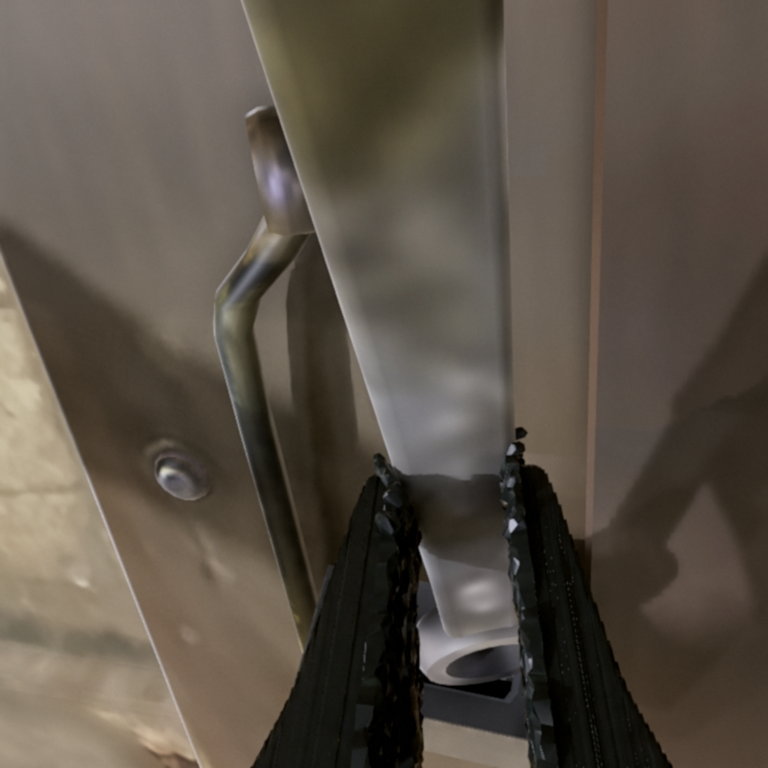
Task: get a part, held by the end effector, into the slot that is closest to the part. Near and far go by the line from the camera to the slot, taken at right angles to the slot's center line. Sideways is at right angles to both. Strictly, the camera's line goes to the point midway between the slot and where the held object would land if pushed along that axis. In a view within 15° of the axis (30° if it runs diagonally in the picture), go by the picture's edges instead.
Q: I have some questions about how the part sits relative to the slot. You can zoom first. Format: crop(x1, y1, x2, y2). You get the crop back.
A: crop(240, 358, 650, 768)
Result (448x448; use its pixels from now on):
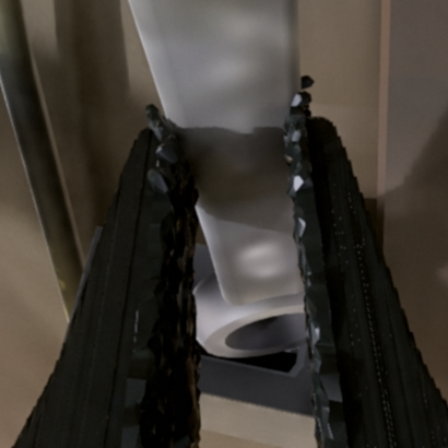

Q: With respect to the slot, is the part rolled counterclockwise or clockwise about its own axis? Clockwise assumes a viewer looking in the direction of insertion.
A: Counterclockwise

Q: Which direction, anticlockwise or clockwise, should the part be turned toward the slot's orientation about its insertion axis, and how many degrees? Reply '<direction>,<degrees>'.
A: clockwise,24

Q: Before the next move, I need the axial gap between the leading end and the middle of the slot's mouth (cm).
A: 0.18 cm

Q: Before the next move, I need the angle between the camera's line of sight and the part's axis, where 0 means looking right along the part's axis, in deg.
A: 17 degrees

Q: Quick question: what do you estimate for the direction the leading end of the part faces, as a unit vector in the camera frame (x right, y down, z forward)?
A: [0.15, 0.55, 0.82]

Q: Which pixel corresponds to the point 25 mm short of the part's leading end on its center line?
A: [264, 282]

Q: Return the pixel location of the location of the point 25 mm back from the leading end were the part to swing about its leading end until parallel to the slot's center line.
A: [255, 286]

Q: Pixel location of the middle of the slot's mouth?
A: [226, 332]

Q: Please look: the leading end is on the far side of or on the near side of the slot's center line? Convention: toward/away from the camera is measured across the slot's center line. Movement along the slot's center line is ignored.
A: Near side

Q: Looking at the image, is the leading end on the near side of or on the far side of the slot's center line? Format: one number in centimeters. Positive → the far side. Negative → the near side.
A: -0.38

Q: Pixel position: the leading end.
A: [273, 329]

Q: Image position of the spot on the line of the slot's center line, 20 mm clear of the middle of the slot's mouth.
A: [208, 299]

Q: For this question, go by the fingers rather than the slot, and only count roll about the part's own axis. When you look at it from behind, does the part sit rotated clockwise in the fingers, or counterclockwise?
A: counterclockwise

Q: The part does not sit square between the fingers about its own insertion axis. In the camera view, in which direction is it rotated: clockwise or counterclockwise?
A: Counterclockwise

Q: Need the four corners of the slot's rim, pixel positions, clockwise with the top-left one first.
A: [162, 293], [303, 320], [294, 374], [150, 344]
